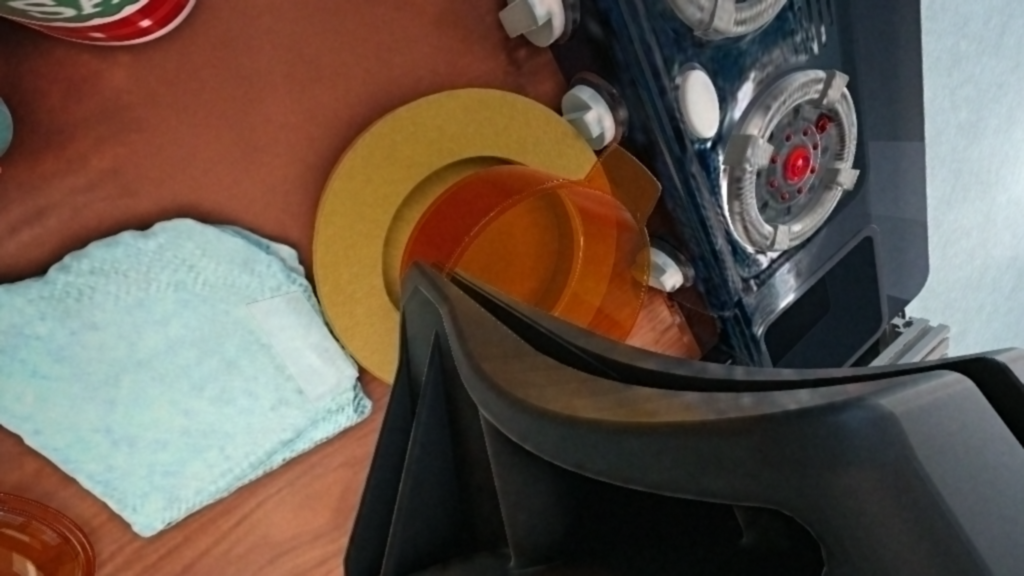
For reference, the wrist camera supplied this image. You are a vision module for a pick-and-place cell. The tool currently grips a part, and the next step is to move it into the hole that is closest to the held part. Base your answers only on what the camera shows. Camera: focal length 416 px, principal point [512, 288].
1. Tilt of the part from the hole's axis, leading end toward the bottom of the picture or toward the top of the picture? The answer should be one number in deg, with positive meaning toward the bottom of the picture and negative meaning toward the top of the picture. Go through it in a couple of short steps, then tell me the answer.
Leading end at [500, 270]
30 mm back along its center line: [541, 302]
If it were straight, that would be at [533, 294]
The difference has a component of 9.9 px toward the bottom of the picture
At about 2.7 px/mm, that's 9.9 / 2.7 = 3.7 mm
Its back end leans asin(3.7 / 30) = 7° that way, so its leading end points toward the top of the picture
Answer: -7
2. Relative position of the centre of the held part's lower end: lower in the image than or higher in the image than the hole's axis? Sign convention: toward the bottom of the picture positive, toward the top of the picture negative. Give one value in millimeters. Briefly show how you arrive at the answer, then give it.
Leading end at [500, 270], hole at [486, 261]
Gap along the axis ≈ 15.2 mm
Pushed straight in, it lands at [487, 260]
Its miss has a component of 1.2 px toward the top of the picture
Scale that way ≈ 2.21 px/mm
Offset = 1.2 / 2.21 = 0.5 mm
Answer: -0.5
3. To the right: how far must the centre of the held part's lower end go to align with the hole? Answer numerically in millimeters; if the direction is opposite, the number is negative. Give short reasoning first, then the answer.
Leading end at [500, 270], hole at [486, 261]
Gap along the axis ≈ 15.2 mm
Pushed straight in, it lands at [487, 260]
Its miss has a component of 1.1 px to the right
Scale that way ≈ 2.18 px/mm
Offset = 1.1 / 2.18 = 0.5 mm
Answer: -0.5
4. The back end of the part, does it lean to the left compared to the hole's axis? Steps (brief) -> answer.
Leading end at [500, 270]
30 mm back along its center line: [541, 302]
If it were straight, that would be at [533, 294]
The difference has a component of 9.0 px to the right
At about 2.63 px/mm, that's 9.0 / 2.63 = 3.4 mm
Its back end leans asin(3.4 / 30) = 7° that way, so its leading end points to the left
Answer: No
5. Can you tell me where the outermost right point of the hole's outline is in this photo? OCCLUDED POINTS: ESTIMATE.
[574, 251]
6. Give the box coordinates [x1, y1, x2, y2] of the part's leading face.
[398, 164, 582, 358]
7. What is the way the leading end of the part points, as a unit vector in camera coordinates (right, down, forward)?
[-0.50, -0.41, 0.77]
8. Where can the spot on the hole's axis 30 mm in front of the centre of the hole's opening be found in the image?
[514, 282]
